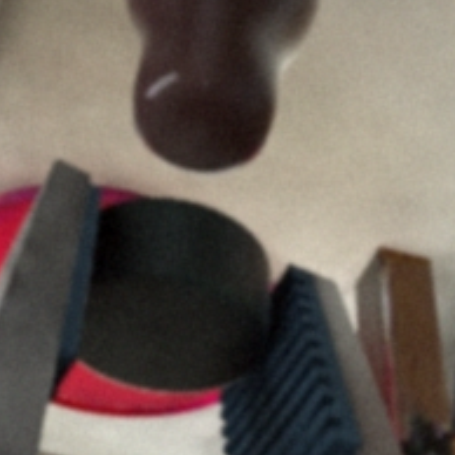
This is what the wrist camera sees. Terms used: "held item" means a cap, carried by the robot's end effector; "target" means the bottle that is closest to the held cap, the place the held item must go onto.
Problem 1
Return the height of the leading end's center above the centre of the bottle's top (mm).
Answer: 28 mm
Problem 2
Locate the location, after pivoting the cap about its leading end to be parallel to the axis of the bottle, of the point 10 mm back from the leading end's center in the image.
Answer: (162, 313)
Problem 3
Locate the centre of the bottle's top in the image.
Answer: (199, 132)
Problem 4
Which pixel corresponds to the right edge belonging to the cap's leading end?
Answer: (270, 280)
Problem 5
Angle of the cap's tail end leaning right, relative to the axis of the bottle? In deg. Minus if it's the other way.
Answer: 0.0
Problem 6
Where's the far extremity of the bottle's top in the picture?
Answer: (192, 175)
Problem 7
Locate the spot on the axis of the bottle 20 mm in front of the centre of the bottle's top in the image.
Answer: (186, 211)
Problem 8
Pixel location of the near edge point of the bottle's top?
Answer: (207, 85)
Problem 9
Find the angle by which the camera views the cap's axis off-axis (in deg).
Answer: 50.9°
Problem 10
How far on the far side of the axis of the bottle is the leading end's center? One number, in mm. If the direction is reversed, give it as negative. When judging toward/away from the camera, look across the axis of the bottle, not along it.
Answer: 4
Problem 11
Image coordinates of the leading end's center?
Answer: (170, 264)
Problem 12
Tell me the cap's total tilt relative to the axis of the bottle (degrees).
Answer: 1.6°
